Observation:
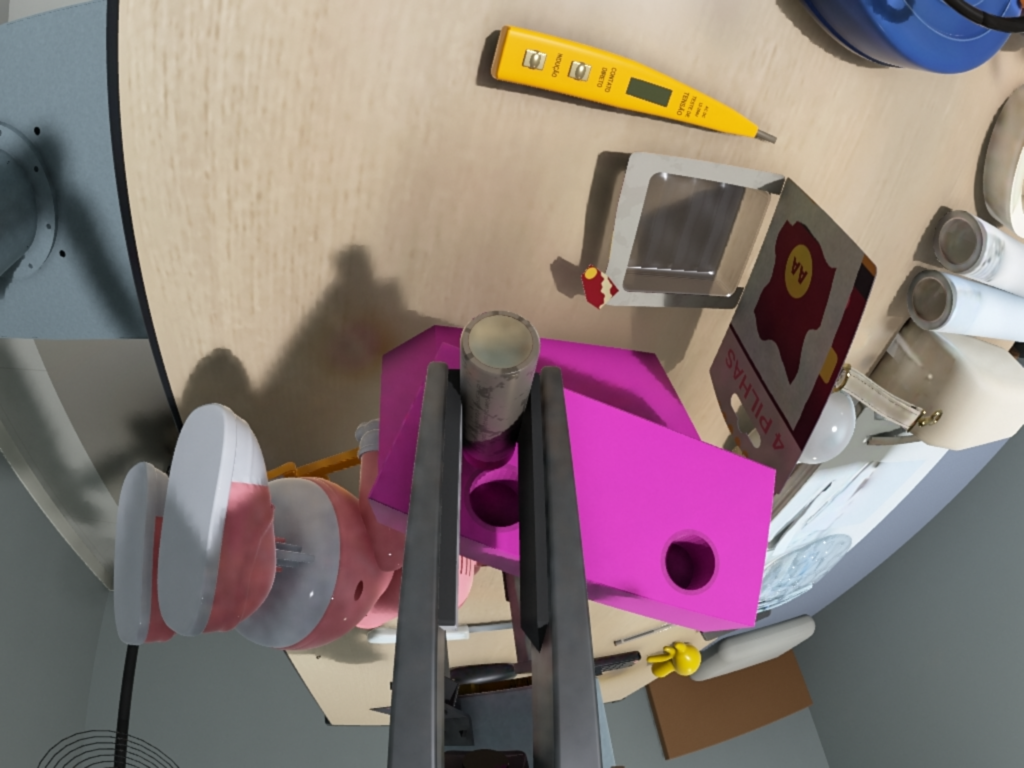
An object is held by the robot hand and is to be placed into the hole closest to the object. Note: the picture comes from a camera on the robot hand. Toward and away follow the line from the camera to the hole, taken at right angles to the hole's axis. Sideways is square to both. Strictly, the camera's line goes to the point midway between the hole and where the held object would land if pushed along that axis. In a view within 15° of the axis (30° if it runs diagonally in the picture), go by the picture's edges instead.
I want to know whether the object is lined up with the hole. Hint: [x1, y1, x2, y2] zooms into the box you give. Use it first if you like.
[350, 290, 610, 550]
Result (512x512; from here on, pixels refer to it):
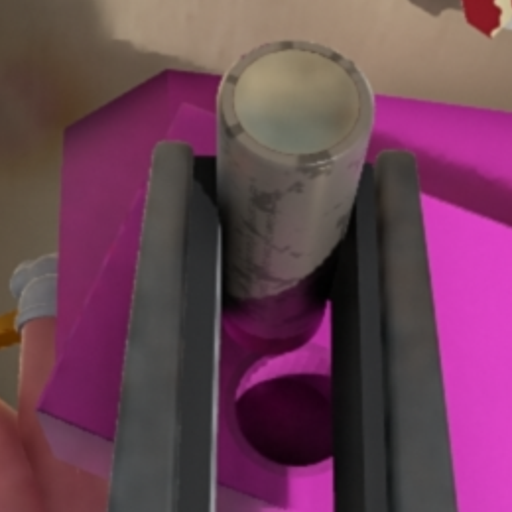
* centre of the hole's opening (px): (296, 407)
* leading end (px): (271, 309)
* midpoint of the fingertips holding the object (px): (278, 216)
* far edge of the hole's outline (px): (317, 354)
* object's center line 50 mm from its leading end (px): (296, 101)
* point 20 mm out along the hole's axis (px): (319, 364)
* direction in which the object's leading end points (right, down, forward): [-0.09, 0.48, 0.87]
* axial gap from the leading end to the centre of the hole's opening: 12.0 mm
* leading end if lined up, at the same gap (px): (309, 383)
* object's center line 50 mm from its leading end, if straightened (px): (338, 108)
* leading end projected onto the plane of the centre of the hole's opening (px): (261, 339)

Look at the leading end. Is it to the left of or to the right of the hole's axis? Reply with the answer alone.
left

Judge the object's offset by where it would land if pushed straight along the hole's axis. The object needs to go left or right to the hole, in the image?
Right

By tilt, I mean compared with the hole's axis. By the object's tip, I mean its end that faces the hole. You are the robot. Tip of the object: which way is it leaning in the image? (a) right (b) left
a

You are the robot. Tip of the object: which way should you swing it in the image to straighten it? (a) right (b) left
b

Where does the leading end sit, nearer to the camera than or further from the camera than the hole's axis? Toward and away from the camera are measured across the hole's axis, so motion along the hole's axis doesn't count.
further

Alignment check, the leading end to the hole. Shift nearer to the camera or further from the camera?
nearer
